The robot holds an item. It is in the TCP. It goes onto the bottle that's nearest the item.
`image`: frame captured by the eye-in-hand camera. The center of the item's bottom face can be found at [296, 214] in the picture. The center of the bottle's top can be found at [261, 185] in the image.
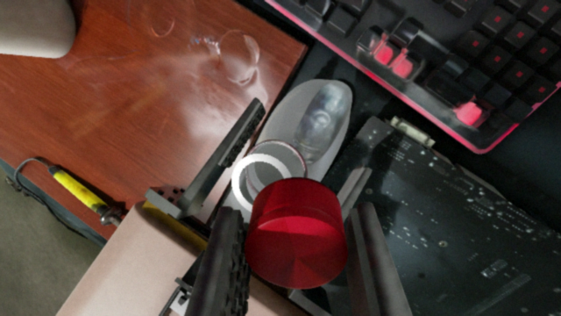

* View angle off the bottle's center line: 29 deg
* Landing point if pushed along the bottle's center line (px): [301, 204]

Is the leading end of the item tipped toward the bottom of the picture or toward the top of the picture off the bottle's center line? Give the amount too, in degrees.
Up, 14 deg

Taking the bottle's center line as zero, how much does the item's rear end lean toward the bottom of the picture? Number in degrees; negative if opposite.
14

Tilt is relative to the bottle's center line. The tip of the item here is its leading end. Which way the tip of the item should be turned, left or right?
It should be turned to the right.

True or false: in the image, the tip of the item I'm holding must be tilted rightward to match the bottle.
True
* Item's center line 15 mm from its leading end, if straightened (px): [285, 238]
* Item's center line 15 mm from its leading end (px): [296, 249]

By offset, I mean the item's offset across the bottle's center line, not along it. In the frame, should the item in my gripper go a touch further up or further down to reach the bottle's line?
up

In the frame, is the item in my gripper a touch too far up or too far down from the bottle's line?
down
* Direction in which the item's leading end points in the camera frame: [0.06, -0.49, 0.87]
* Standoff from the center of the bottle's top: 0.8 cm
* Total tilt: 18 deg
